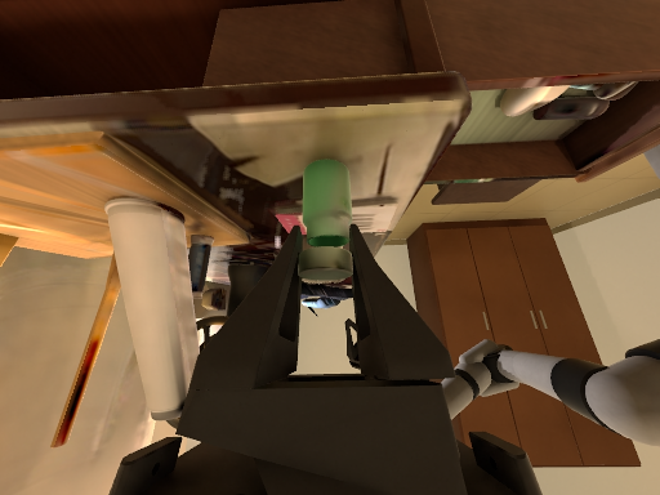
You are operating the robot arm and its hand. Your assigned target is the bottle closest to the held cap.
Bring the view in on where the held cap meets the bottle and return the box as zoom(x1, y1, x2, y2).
zoom(280, 190, 410, 320)
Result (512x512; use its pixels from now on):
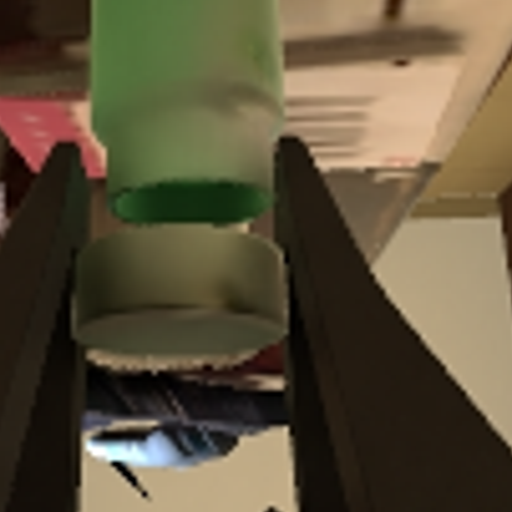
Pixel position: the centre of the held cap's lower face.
(180, 261)
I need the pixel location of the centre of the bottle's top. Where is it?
(190, 207)
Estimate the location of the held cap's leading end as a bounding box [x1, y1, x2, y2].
[75, 222, 284, 291]
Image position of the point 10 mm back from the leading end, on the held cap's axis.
(180, 329)
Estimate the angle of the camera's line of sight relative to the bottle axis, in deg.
71
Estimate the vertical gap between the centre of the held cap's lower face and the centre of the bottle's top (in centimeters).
0.86
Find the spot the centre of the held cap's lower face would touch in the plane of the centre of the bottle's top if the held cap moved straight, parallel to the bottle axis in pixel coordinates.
(179, 204)
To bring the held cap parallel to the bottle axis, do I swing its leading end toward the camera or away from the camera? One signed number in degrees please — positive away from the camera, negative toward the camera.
-5
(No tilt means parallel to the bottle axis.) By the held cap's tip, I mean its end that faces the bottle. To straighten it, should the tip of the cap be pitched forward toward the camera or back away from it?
The tip should be pitched forward toward the camera.
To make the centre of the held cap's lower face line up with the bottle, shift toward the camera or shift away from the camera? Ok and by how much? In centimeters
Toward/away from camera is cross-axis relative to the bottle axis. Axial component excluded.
Hard to tell from this view: probably between 0.20 cm toward and 0.80 cm away. I'd look again from closer, or from another side.
